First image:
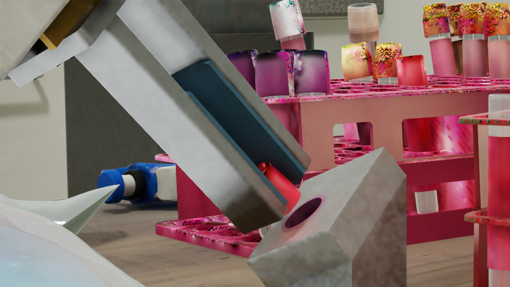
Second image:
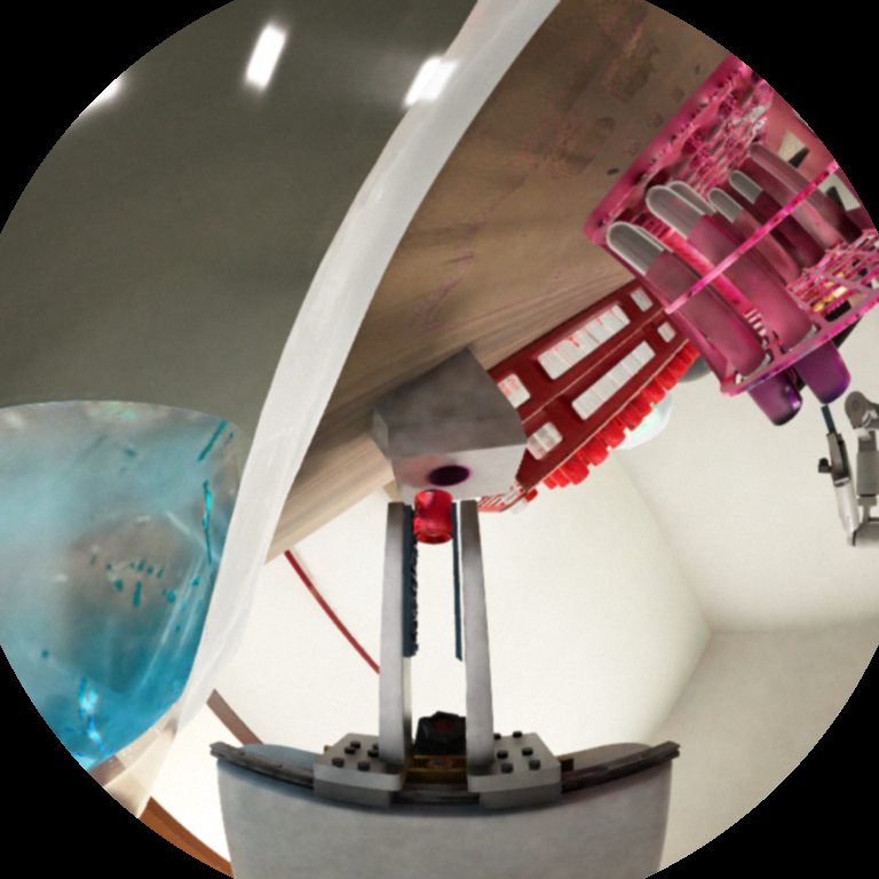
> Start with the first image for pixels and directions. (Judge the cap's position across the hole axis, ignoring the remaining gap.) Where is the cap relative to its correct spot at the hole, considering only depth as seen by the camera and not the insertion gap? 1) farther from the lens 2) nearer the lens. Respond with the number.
2
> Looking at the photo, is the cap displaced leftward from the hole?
Yes
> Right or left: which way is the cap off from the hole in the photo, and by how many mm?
Left, 3.2 mm
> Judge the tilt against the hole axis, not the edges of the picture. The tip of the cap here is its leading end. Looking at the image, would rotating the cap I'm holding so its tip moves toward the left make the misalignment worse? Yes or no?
No
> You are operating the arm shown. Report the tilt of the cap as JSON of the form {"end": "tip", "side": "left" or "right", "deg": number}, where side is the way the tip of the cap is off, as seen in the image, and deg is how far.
{"end": "tip", "side": "right", "deg": 8}
